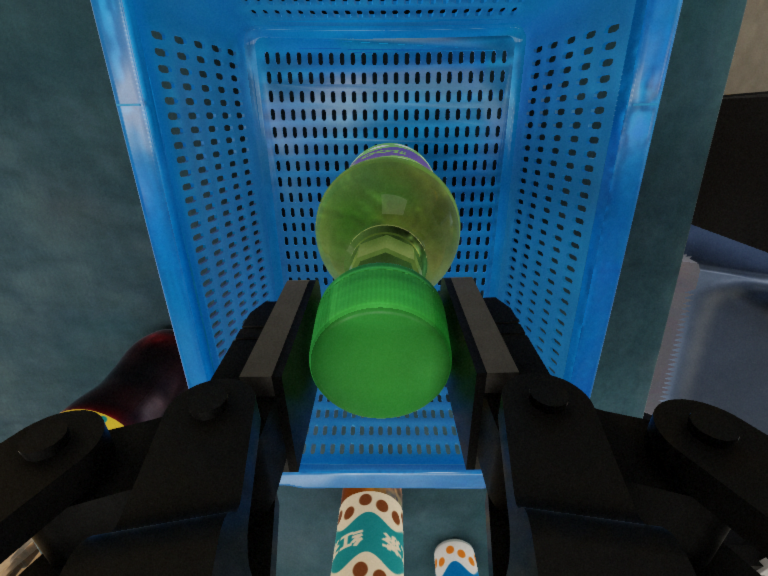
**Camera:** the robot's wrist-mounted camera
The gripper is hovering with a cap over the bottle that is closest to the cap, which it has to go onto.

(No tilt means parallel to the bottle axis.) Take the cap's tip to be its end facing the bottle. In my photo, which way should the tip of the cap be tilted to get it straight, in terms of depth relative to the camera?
Away from the camera
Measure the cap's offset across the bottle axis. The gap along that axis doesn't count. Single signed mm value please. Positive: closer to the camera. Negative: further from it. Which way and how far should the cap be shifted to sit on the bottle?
-4.6
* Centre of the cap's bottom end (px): [381, 320]
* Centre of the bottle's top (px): [384, 285]
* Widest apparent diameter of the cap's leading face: 127 px
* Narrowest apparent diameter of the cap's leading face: 108 px
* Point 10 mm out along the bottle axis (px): [383, 298]
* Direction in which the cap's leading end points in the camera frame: [0.00, -0.46, 0.89]
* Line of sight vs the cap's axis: 32 degrees
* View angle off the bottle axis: 23 degrees
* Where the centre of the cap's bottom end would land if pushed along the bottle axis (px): [384, 272]
